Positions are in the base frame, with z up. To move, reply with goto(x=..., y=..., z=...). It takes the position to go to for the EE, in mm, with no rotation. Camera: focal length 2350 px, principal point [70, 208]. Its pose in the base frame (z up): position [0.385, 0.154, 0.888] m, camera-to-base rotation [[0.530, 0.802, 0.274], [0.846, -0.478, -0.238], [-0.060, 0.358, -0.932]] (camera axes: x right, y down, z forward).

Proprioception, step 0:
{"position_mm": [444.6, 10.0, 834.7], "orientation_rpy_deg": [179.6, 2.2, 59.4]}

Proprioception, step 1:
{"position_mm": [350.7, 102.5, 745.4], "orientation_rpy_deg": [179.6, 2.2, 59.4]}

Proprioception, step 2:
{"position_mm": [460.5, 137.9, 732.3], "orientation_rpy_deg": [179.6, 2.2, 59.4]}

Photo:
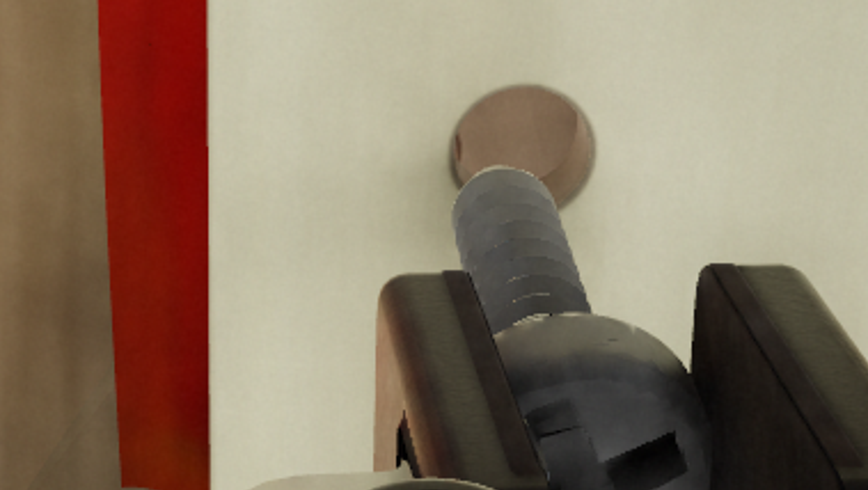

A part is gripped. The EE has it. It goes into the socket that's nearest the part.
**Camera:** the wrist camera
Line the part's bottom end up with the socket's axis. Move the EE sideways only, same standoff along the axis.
goto(x=459.1, y=141.5, z=732.3)
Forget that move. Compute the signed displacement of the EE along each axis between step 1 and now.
[109.8, 35.4, -13.1]
